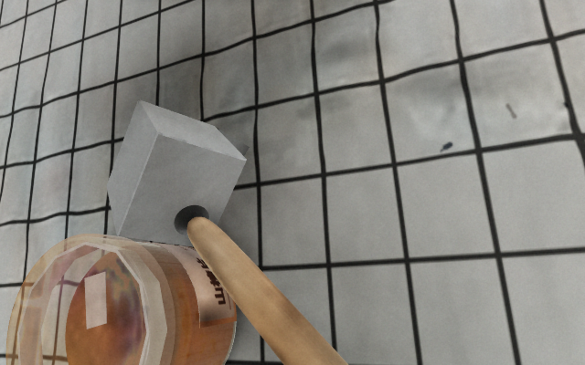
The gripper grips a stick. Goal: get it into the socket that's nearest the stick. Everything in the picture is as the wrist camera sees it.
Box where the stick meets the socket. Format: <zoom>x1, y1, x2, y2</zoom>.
<zoom>120, 190, 250, 320</zoom>
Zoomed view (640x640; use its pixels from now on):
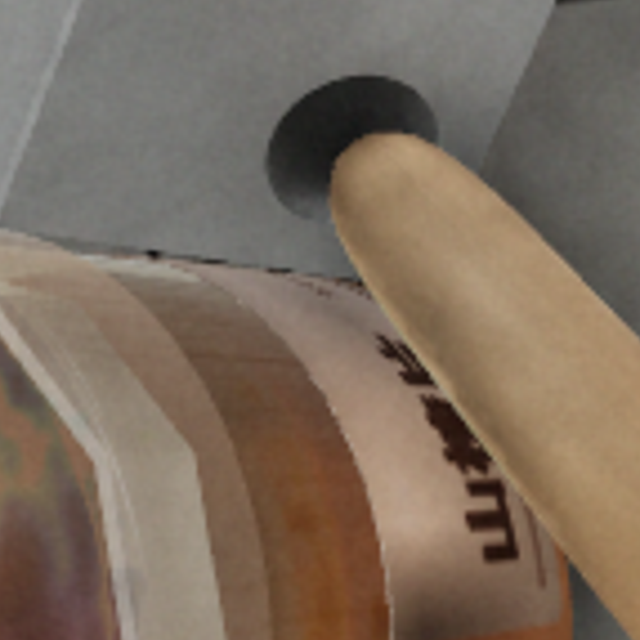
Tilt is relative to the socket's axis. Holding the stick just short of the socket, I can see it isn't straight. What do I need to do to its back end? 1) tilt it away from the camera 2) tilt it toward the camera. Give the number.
2
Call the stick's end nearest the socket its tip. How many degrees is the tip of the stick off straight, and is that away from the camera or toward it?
17.8°, toward the camera
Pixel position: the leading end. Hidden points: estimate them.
[364, 161]
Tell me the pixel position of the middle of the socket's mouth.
[353, 151]
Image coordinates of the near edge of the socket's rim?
[319, 86]
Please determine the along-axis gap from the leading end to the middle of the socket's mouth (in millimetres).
3.3 mm
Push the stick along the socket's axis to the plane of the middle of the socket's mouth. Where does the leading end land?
[354, 142]
